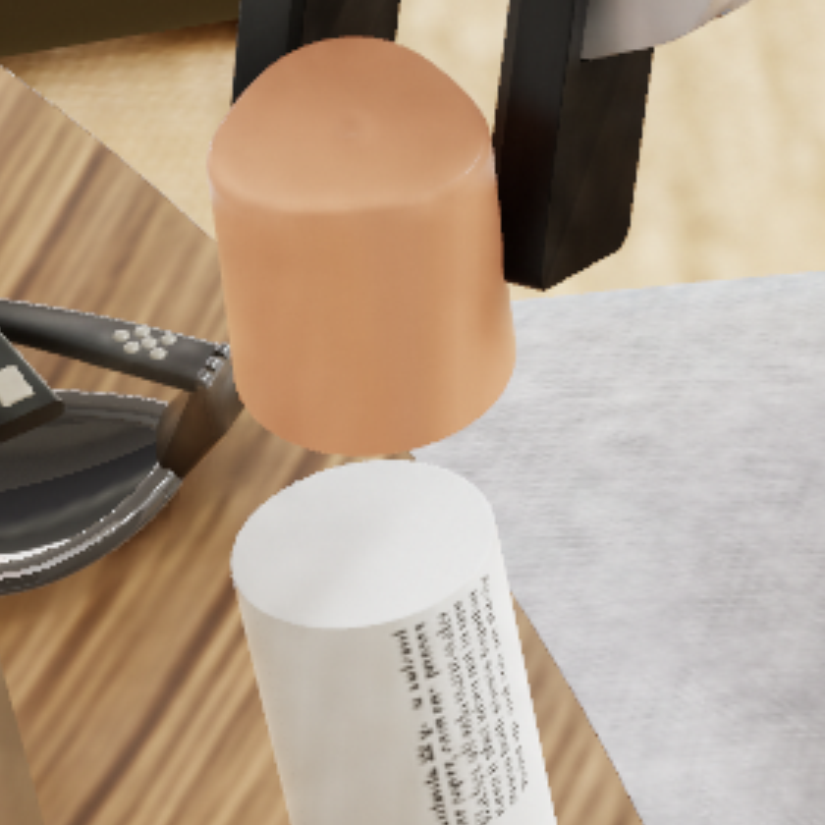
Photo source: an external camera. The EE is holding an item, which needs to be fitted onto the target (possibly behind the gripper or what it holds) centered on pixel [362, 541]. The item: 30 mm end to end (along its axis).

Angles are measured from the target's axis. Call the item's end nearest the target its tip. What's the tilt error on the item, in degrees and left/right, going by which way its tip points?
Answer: 4° left

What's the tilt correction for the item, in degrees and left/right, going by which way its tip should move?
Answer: 4° right

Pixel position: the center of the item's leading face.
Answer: (375, 362)

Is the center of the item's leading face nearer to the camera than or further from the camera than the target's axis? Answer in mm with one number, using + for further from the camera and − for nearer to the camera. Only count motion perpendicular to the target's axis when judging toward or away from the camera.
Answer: -1.8

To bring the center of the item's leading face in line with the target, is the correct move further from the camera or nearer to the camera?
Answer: Further

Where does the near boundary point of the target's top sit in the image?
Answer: (379, 623)

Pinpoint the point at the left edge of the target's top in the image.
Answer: (229, 570)

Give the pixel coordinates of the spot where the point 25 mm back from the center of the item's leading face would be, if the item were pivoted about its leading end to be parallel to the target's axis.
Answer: (330, 152)

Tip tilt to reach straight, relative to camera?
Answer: 6° toward the camera.

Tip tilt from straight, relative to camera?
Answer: 6° away from the camera.

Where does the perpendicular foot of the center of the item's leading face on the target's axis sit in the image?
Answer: (322, 362)

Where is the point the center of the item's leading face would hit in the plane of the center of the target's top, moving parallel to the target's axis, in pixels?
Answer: (413, 542)

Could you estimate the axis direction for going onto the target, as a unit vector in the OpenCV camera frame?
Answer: [0.17, 0.79, 0.59]

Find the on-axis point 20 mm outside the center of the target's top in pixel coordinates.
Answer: (326, 383)

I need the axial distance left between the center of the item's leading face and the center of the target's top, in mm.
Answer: 22.6 mm

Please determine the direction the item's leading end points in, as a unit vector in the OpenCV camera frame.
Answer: [0.09, 0.74, 0.67]

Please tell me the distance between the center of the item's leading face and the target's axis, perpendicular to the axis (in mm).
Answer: 5.4 mm

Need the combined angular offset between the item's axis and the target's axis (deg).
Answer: 7 degrees
